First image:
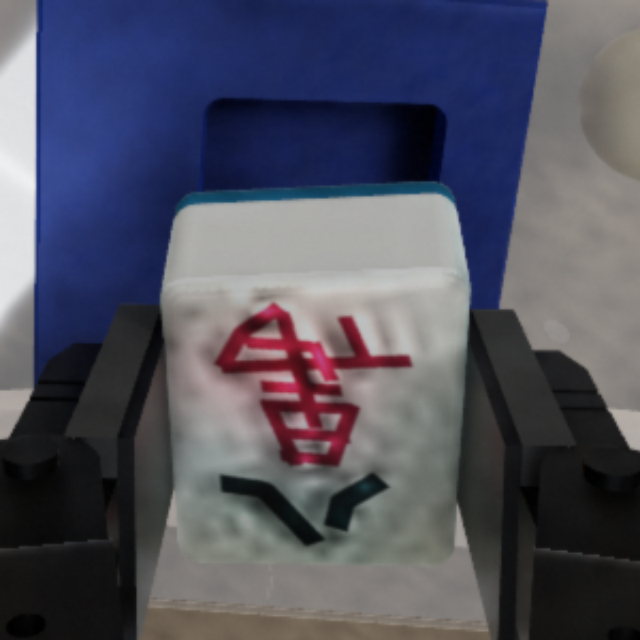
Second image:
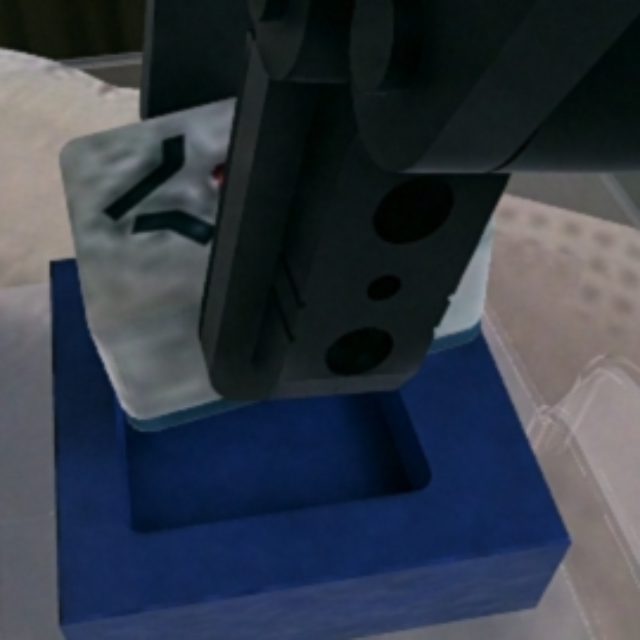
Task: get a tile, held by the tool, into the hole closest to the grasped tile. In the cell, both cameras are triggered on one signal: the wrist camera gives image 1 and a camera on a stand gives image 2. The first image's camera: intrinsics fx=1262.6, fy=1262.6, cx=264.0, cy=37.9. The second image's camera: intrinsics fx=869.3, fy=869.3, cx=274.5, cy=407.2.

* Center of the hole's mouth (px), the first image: (313, 236)
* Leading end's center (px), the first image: (314, 324)
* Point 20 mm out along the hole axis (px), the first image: (314, 312)
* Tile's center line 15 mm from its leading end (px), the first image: (314, 407)
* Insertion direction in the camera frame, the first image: [0.03, -0.35, 0.94]
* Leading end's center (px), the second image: (276, 293)
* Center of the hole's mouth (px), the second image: (263, 415)
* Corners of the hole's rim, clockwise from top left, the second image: (110, 351), (378, 315), (435, 488), (124, 536)
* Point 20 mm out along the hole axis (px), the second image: (261, 328)
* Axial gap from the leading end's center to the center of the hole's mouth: 26.2 mm
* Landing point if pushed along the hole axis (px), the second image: (277, 412)
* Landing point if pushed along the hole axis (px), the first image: (313, 223)
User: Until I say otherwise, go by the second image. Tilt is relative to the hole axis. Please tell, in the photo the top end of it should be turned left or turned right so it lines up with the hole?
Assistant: right
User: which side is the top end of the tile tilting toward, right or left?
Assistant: left
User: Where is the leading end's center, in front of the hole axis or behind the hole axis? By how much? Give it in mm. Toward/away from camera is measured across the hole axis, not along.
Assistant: Behind, 0.5 mm
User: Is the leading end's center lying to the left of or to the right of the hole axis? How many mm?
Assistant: Right, 2.1 mm
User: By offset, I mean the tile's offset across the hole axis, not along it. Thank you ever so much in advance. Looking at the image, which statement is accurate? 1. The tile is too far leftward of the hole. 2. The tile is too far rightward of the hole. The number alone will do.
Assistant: 2
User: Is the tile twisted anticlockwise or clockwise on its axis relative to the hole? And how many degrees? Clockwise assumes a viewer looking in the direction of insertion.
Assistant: Anticlockwise, 5.3°
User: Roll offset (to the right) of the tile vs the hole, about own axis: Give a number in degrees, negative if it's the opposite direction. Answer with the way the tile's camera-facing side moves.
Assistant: 5.3
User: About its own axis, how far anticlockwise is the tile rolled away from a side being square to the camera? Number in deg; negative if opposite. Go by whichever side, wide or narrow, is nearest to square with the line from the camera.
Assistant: 8.9
